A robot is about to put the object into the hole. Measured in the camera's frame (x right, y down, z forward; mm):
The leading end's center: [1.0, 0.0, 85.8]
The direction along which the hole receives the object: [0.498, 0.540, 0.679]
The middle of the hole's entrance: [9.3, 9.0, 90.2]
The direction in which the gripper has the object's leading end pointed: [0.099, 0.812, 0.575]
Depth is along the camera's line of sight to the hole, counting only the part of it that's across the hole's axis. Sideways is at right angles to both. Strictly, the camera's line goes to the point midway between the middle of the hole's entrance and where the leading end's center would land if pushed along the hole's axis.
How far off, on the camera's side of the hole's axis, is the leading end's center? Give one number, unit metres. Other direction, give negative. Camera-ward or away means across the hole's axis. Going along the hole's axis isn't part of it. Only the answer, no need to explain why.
-0.0051
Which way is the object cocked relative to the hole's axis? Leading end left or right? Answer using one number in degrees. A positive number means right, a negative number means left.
-29
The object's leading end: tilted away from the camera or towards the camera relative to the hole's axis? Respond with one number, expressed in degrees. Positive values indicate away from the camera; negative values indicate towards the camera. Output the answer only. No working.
-2
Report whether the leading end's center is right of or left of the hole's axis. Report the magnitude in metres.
0.0001 m left
